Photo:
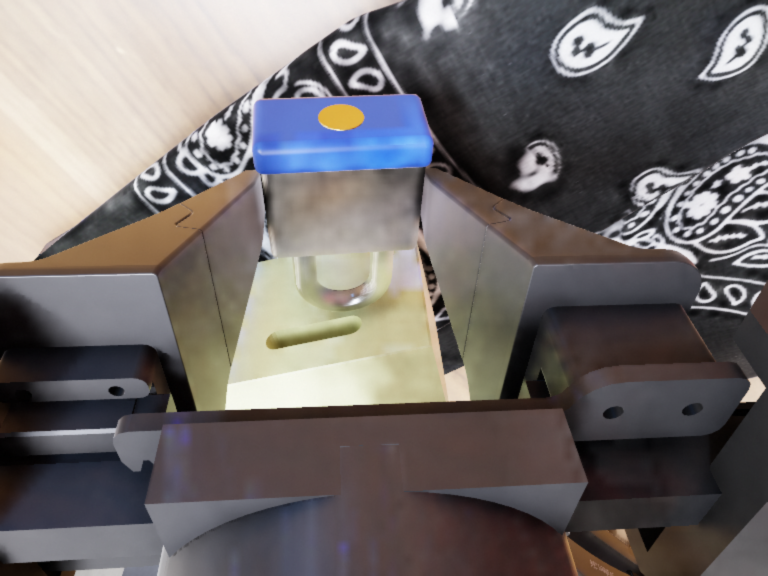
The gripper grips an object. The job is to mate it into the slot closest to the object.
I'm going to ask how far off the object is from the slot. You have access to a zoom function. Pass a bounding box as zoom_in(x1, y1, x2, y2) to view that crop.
zoom_in(120, 60, 470, 410)
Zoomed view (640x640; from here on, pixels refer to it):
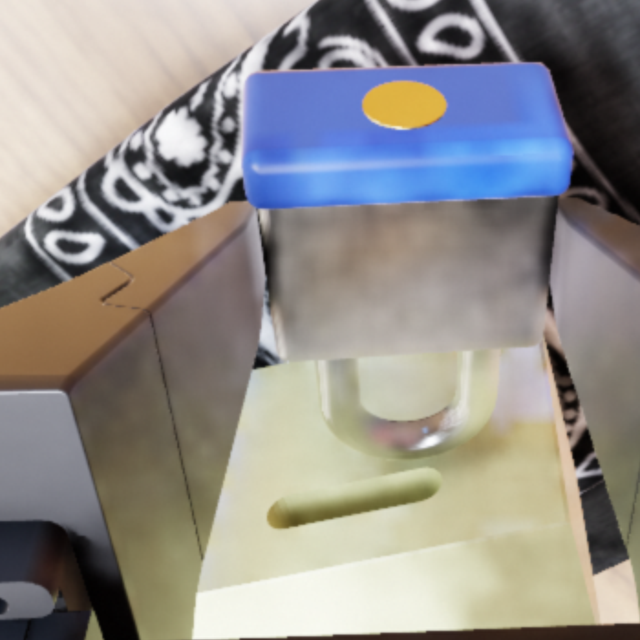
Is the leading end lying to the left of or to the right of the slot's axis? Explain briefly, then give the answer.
Leading end at (409, 453), slot at (353, 498)
Gap along the axis ≈ 2.2 mm
Pushed straight in, it lands at (412, 462)
Its miss has a component of 67.6 px right
Scale that way ≈ 5.7 px/mm
Offset = 67.6 / 5.7 = 11.9 mm
So: right
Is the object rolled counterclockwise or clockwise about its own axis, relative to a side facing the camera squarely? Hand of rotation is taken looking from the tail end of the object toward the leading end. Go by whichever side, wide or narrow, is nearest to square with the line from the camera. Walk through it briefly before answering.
Across its leading end, its midline runs from (373, 456) to (445, 451)
Square to the camera, that would run from (373, 454) to (445, 453)
So it's rolled about 4° counterclockwise
So: counterclockwise
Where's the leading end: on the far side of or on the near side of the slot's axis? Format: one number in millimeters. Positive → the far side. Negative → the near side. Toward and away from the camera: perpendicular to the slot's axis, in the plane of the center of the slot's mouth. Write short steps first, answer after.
Leading end at (409, 453), slot at (353, 498)
Gap along the axis ≈ 2.2 mm
Pushed straight in, it lands at (412, 462)
Its miss has a component of 12.0 px to the far side
Scale that way ≈ 3.5 px/mm
Offset = 12.0 / 3.5 = 3.4 mm
So: 3.4
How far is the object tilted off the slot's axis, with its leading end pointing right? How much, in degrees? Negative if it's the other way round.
-11
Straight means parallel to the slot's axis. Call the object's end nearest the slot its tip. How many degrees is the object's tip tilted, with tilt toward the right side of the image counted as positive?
-11°
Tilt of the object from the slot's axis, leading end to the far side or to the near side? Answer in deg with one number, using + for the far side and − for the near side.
15
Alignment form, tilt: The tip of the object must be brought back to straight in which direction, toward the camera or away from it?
The tip must be brought back 15° toward the camera.
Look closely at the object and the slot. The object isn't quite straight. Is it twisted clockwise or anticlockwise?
anticlockwise
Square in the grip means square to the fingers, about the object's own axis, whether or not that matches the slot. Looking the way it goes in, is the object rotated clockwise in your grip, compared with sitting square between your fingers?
No
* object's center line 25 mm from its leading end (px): (408, 353)
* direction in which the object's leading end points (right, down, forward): [-0.04, 0.67, 0.74]
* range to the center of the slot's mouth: 19.6 cm
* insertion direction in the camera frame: [0.22, 0.77, 0.60]
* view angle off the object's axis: 40°
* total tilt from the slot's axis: 18°
